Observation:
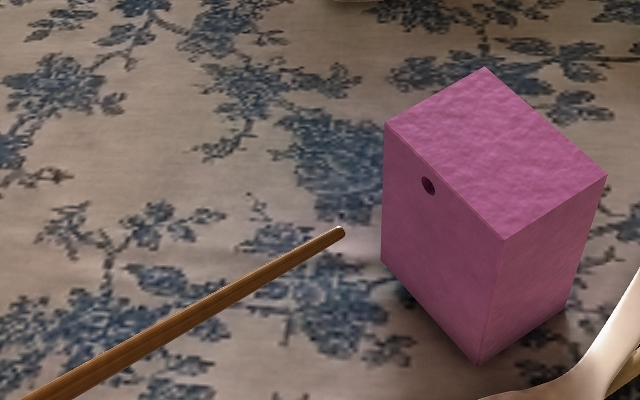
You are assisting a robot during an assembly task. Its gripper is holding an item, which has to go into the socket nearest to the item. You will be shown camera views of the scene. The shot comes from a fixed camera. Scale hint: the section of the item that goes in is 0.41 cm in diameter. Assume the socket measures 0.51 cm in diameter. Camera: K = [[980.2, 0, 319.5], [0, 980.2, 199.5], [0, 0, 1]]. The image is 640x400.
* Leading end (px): (343, 230)
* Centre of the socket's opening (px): (428, 186)
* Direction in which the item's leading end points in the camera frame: [0.86, -0.48, 0.19]
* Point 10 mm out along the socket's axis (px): (394, 206)
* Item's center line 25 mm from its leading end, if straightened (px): (249, 286)

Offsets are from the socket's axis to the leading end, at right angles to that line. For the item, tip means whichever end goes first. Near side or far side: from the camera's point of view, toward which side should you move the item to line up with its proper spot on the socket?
Far side

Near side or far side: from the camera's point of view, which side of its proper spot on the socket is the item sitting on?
Near side

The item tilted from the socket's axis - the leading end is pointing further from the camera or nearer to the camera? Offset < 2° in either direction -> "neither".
Nearer

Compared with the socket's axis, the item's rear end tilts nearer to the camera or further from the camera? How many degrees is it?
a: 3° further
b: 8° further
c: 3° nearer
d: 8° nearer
b
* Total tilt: 8°
